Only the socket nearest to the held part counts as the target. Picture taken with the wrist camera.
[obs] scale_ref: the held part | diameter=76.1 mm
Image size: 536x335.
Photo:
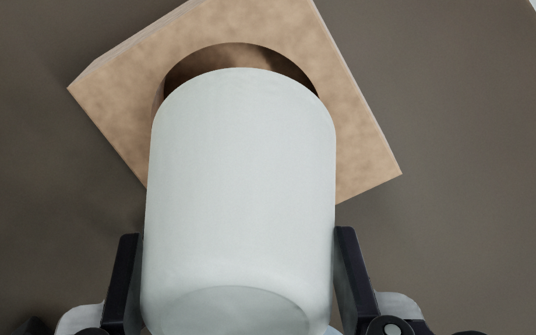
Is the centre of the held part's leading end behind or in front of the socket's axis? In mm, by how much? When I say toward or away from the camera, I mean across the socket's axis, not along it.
In front, 4 mm

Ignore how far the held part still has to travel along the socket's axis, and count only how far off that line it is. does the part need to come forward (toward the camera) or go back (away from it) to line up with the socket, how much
back, 4 mm

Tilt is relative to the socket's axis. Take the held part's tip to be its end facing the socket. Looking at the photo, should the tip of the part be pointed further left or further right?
It should be pointed further right.

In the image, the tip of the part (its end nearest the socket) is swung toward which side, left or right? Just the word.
left

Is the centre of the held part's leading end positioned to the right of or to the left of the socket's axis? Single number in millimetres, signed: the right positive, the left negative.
4

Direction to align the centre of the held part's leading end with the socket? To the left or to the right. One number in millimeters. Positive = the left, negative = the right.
4

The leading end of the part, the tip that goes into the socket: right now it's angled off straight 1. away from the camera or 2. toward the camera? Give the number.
2

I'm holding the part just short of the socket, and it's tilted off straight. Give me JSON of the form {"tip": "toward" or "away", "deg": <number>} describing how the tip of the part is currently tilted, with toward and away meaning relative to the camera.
{"tip": "toward", "deg": 14.1}
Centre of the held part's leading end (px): (243, 145)
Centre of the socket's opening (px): (236, 127)
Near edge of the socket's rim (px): (245, 42)
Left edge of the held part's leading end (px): (151, 137)
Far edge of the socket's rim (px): (229, 200)
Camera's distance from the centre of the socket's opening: 23.8 cm
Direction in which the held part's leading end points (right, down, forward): [0.03, -0.66, 0.75]
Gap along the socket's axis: 25 mm
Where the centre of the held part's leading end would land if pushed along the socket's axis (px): (245, 121)
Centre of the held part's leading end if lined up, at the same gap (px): (233, 152)
